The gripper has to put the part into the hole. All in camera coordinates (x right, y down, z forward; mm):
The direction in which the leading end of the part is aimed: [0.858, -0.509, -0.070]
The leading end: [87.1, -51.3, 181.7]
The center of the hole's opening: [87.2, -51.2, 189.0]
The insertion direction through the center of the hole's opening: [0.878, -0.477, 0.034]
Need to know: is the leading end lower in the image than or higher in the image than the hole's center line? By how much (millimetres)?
0 mm
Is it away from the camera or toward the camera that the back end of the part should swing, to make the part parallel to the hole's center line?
Toward
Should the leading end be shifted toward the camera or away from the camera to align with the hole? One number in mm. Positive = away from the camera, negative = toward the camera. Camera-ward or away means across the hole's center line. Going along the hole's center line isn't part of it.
7
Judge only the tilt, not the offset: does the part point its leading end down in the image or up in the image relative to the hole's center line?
Up
